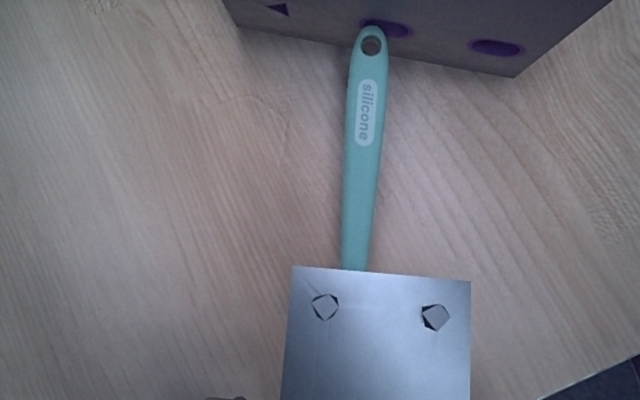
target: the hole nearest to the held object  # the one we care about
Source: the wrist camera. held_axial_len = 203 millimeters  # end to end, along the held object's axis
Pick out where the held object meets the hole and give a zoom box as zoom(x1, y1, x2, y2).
zoom(260, 0, 460, 200)
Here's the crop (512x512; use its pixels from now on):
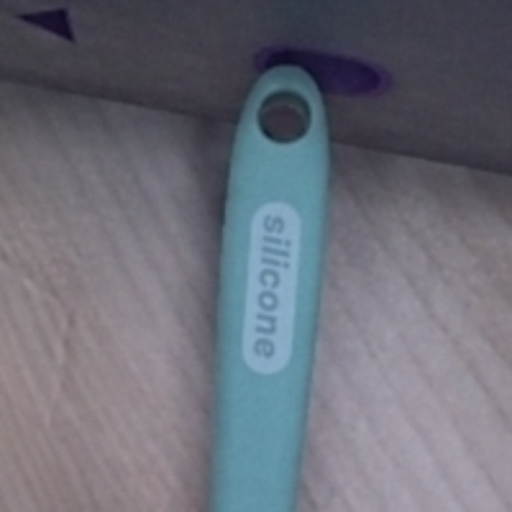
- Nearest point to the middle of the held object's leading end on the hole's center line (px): (321, 74)
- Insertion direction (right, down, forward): [0.21, -0.98, 0.02]
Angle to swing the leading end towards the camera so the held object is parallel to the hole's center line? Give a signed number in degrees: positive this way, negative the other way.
-4
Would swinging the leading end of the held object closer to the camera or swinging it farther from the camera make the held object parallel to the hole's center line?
Farther
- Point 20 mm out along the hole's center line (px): (293, 206)
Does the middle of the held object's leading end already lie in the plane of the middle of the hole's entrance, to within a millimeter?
Yes
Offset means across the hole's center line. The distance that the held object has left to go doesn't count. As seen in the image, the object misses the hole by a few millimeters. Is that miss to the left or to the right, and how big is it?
To the left, 5.1 mm
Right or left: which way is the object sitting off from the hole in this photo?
left
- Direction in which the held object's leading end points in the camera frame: [0.07, -1.00, -0.04]
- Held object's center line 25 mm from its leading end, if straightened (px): (251, 235)
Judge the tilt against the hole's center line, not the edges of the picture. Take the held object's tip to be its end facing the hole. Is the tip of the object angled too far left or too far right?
Too far left
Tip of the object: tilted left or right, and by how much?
Left by 8°
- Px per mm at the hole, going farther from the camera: 3.5
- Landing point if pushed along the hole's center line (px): (287, 65)
